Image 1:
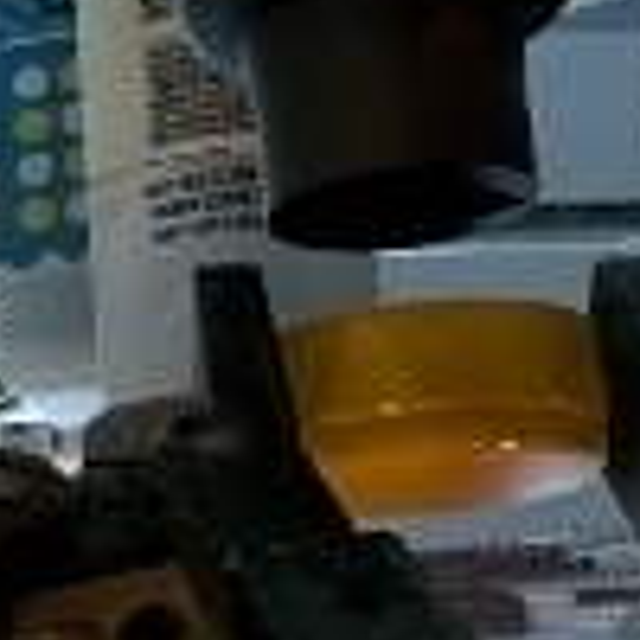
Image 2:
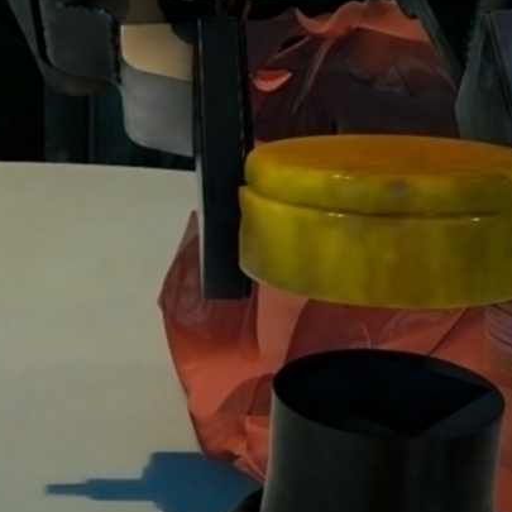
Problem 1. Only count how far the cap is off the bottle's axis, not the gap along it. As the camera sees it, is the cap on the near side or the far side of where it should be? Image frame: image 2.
the far side
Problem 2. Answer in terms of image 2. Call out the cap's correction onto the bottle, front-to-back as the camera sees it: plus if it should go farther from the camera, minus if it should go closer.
-1.8 mm
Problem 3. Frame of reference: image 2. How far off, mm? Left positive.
1.2 mm
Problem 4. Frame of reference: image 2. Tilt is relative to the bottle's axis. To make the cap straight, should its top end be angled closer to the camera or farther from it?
It should be angled closer to the camera.
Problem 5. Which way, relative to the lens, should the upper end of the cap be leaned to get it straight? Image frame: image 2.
Toward the lens
